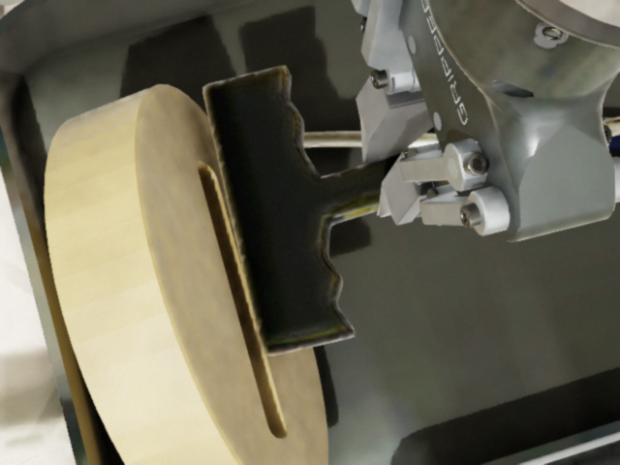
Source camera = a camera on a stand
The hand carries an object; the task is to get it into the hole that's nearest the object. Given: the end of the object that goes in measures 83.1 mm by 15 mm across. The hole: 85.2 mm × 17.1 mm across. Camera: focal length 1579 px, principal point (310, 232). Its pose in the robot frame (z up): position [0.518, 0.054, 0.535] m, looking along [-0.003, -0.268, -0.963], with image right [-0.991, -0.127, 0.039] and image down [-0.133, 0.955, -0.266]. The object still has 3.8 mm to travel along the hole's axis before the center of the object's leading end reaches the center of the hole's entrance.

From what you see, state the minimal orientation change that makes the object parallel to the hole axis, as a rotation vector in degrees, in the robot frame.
[-2, 8, 3]
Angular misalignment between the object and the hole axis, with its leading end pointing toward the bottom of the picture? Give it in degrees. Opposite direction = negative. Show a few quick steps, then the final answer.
Leading end at (233, 220)
50 mm back along its center line: (397, 176)
If it were straight, that would be at (391, 162)
The difference has a component of 14.3 px toward the bottom of the picture
At about 3.46 px/mm, that's 14.3 / 3.46 = 4.1 mm
Its rear end leans asin(4.1 / 50) = 5° that way, so its leading end points toward the top of the picture
Answer: -5
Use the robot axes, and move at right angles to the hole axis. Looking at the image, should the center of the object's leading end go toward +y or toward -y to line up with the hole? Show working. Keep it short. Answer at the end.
Move toward the bottom of the picture ≈ 22.1 mm, along [-0.46, 0.86, -0.24]
Move away from the viewer ≈ -5.7 mm, along [-0.20, -0.36, -0.91]
y: 22.1 × 0.86 + -5.7 × -0.36 = 21.1 mm
Answer: +y
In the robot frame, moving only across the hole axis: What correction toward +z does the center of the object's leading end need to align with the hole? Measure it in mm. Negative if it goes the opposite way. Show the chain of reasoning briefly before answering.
Move toward the bottom of the picture ≈ 22.1 mm, along [-0.46, 0.86, -0.24]
Move away from the viewer ≈ -5.7 mm, along [-0.20, -0.36, -0.91]
z: 22.1 × -0.24 + -5.7 × -0.91 = -0.1 mm
Answer: -0.1
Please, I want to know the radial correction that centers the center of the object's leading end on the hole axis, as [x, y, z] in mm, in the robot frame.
[-9.0, 21.0, 0.0]
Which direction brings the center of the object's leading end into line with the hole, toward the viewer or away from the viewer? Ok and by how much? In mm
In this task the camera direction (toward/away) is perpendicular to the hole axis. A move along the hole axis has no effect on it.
Toward, 5.7 mm
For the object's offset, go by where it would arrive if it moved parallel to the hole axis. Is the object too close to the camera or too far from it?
Too far
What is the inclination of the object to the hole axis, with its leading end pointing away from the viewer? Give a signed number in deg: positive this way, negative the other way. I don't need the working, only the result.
-7
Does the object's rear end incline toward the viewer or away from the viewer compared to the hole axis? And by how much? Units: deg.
Away, 7 degrees
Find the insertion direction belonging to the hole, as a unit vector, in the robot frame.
[0.87, 0.37, -0.34]
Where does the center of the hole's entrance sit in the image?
(241, 297)
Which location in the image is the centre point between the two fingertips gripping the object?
(376, 193)
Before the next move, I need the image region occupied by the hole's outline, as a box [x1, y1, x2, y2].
[194, 156, 289, 439]
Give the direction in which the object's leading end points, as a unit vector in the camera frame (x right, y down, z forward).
[-0.96, 0.26, 0.10]
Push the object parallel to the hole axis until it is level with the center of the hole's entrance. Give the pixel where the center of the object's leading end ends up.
(221, 224)
